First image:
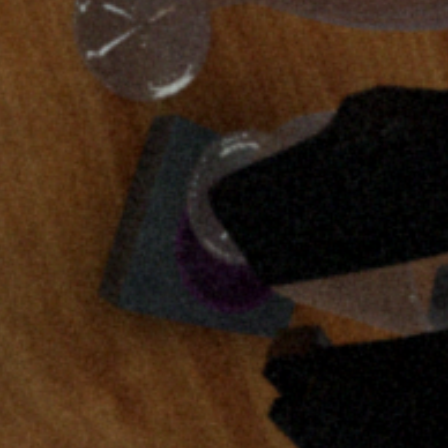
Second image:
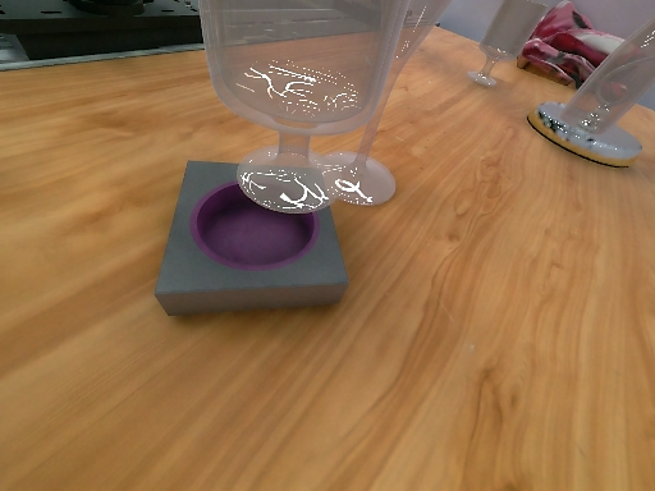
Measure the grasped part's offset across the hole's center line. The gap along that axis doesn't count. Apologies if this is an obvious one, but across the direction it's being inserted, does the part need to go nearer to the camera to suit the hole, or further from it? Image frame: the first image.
further

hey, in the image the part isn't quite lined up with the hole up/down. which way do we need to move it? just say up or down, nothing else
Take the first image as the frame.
down

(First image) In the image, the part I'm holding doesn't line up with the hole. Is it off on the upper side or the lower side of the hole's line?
upper

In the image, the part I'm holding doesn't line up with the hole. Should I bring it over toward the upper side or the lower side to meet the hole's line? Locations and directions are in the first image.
lower
